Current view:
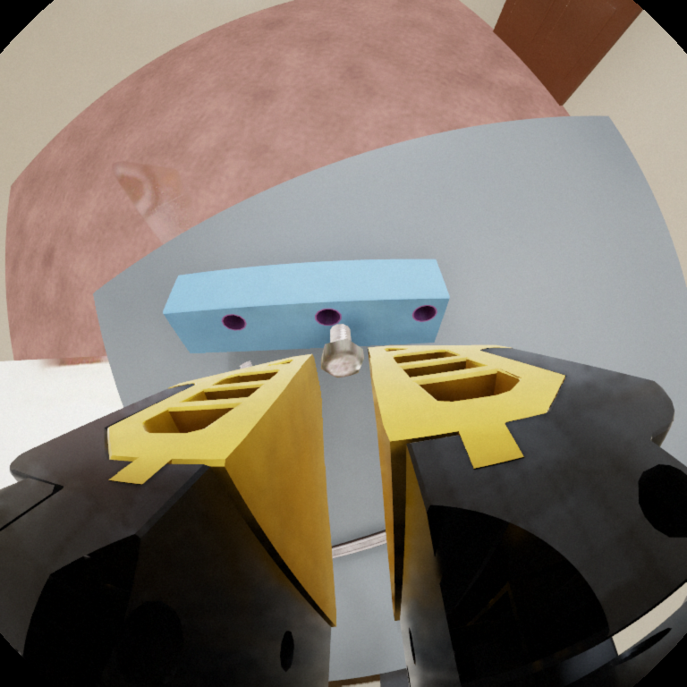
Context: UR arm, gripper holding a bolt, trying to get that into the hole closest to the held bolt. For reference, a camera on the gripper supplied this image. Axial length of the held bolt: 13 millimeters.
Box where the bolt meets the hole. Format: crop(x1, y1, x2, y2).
crop(270, 280, 390, 400)
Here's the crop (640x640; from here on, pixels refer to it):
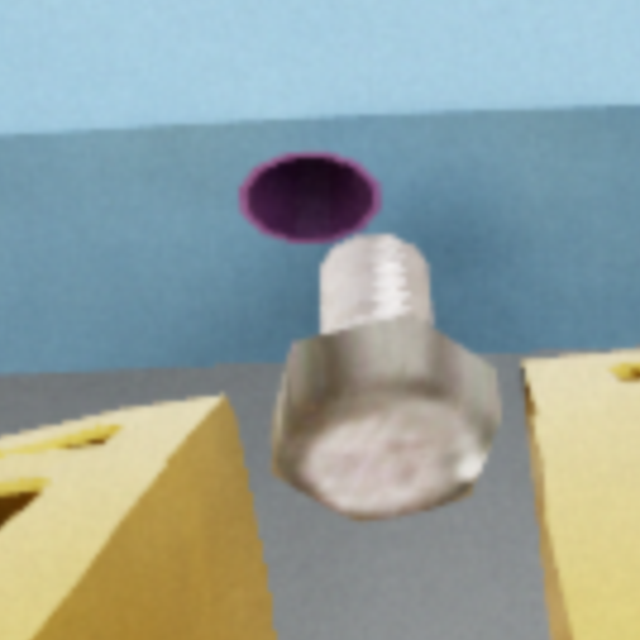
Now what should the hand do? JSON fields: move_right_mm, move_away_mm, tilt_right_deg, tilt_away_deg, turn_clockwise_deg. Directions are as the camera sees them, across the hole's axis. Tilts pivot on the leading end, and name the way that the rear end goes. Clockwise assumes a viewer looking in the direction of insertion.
{"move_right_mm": -3.3, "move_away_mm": -3.5, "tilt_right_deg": -1, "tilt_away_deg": 10, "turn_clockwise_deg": 0}
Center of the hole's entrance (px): (309, 199)
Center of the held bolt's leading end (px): (373, 276)
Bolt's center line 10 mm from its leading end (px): (382, 411)
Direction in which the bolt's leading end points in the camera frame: [-0.05, -0.69, 0.72]
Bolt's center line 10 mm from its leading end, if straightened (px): (380, 433)
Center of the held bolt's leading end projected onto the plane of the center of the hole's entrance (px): (372, 238)
